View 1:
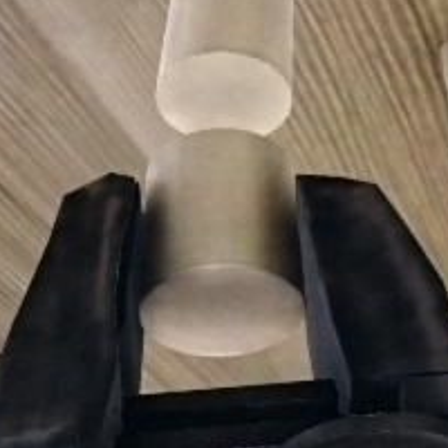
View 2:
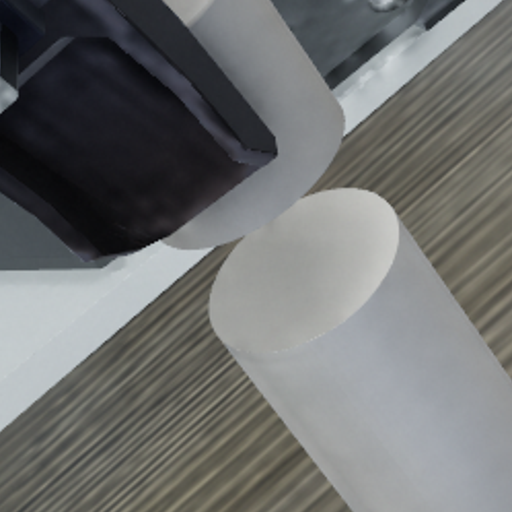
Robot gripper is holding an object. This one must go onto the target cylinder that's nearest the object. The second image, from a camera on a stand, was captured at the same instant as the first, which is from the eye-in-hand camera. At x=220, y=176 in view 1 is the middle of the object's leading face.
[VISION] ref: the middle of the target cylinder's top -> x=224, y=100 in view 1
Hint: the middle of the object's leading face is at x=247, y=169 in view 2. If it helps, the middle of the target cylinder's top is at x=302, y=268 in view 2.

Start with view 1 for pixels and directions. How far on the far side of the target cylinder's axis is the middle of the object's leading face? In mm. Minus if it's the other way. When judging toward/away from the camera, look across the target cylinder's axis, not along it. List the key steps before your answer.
View 1: leading end at x=220, y=176, target cylinder at x=224, y=100
View 2: leading end at x=247, y=169, target cylinder at x=302, y=268
Let g be the gap along the axis, d the offset away from view 1's camera, and s the offset to the right in view 1
s ≈ 0.5 mm
In view 1 it looks 14.9 mm out along the axis: 0.75 g + 0.66 d = 14.9
In view 2 it looks 1.8 mm across the axis (right is positive): 0.94 d + 0.34 s = 1.8
Solving: g = 18.3 mm, d = 1.7 mm
Final answer: 1.7

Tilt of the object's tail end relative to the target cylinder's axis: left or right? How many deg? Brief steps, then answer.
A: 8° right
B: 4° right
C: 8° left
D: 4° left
Leading end at x=220, y=176
20 mm back along its center line: x=222, y=268
If it were straight, that would be at x=213, y=269
The difference has a component of 8.5 px right
At about 5.59 px/mm, that's 8.5 / 5.59 = 1.5 mm
Its tail end leans asin(1.5 / 20) = 4° that way, so its leading end points left
Final answer: B

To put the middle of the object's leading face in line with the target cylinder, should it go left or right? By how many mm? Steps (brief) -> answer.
Leading end at x=220, y=176, target cylinder at x=224, y=100
Gap along the axis ≈ 18.3 mm
Pushed straight on, it lands at x=226, y=106
Its miss has a component of 2.4 px right
Scale that way ≈ 4.72 px/mm
Offset = 2.4 / 4.72 = 0.5 mm
Final answer: left, 0.5 mm
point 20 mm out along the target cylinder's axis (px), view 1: x=218, y=178
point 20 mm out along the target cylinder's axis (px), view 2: x=228, y=167
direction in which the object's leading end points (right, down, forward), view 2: [0.53, 0.70, 0.49]
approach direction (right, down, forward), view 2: [0.51, 0.66, 0.55]
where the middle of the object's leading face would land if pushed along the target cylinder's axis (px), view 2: x=313, y=261
